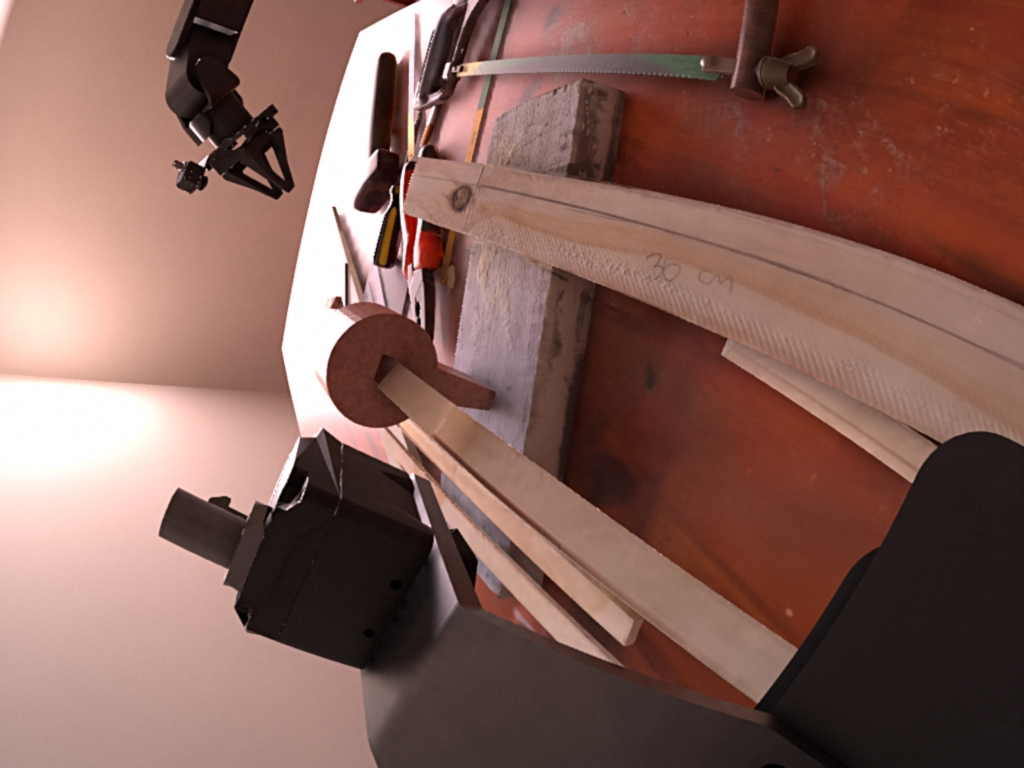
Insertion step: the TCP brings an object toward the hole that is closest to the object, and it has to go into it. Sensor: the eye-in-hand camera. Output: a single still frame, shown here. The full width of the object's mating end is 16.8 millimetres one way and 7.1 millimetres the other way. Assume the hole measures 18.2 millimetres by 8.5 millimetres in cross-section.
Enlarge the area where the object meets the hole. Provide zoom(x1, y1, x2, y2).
zoom(340, 330, 440, 430)
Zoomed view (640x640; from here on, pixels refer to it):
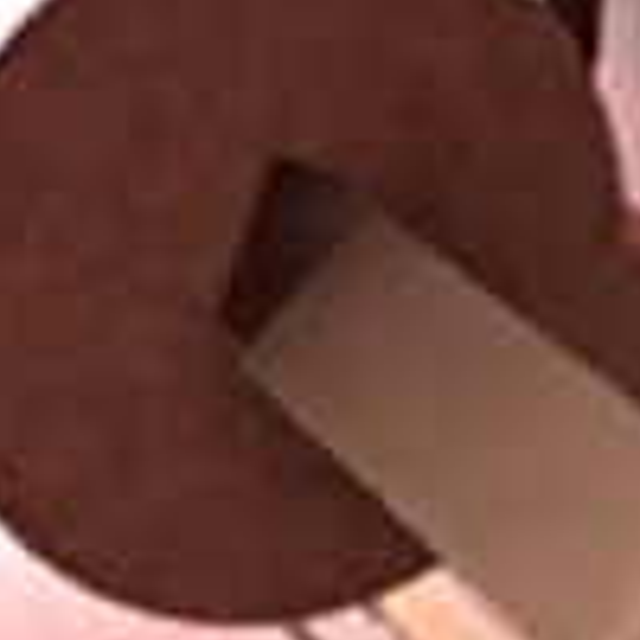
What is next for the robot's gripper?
Swing the object's rear end 6.0° left and 6.1° up in the image, pivoting on its leading end. Twist it 27.8° counterclockwise, as seen from its rear end. Shift the object 3.3 mm left and 2.9 mm up in the image. Then slide it straight in.
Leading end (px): (325, 302)
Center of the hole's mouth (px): (282, 273)
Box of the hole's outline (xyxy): [204, 155, 350, 389]
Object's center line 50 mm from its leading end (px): (629, 558)
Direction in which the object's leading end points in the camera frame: [-0.60, -0.36, 0.72]
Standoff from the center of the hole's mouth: 0.6 mm
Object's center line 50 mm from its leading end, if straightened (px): (557, 503)
